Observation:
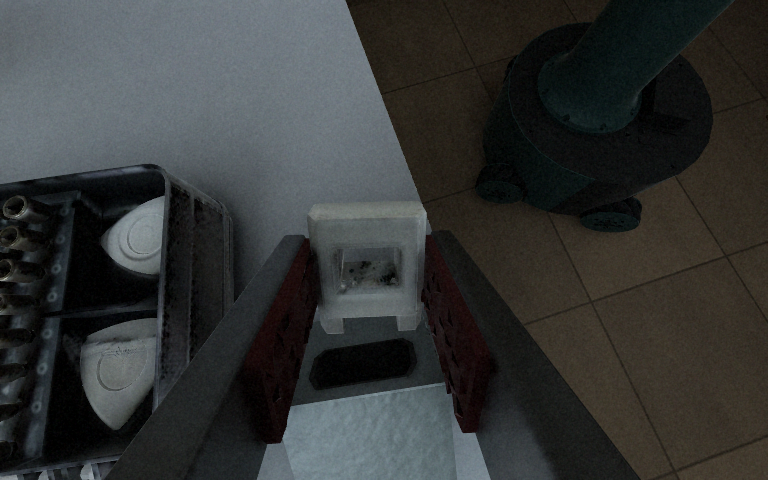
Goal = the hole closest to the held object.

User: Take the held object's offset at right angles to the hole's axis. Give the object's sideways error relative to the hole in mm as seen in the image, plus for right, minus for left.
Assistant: +4.2 mm
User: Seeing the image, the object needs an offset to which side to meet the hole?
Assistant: The left
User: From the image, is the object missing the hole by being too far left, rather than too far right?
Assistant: No
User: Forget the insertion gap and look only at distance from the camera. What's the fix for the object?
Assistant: Move it away from the camera.
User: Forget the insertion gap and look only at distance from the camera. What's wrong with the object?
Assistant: Too close to the camera.
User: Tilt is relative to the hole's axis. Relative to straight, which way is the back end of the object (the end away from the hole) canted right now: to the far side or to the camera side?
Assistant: Camera side
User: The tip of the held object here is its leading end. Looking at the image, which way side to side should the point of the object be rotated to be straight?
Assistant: Right
